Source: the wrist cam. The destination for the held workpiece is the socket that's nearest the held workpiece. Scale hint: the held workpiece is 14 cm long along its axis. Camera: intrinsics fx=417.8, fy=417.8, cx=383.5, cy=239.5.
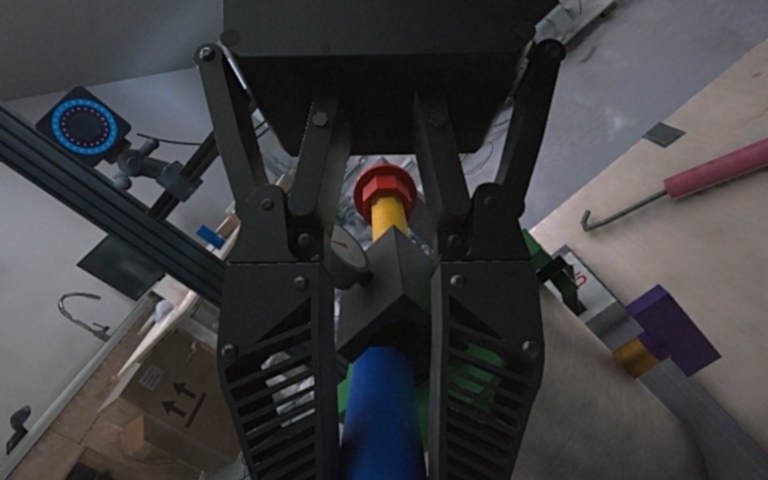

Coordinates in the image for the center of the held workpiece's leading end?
(382, 372)
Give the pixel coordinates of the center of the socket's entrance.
(402, 350)
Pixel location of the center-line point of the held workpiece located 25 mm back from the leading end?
(382, 408)
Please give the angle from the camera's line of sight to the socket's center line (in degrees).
41
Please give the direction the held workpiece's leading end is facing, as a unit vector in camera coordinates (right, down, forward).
[0.00, -0.16, 0.99]
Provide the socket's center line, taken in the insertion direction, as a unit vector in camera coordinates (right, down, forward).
[-0.03, -0.43, 0.90]
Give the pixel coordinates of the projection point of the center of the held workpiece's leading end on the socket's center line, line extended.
(403, 362)
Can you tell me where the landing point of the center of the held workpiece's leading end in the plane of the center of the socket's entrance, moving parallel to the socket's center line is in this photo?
(381, 359)
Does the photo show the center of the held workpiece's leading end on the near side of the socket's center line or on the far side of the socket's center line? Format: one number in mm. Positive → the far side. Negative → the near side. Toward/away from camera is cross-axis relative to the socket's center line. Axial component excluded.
3.9
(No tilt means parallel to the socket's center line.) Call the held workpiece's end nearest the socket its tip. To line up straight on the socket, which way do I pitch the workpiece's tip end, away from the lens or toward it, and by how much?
Toward the lens, 16°
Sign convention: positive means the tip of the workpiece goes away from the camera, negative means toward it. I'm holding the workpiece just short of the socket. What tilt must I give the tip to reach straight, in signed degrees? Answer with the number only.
-16
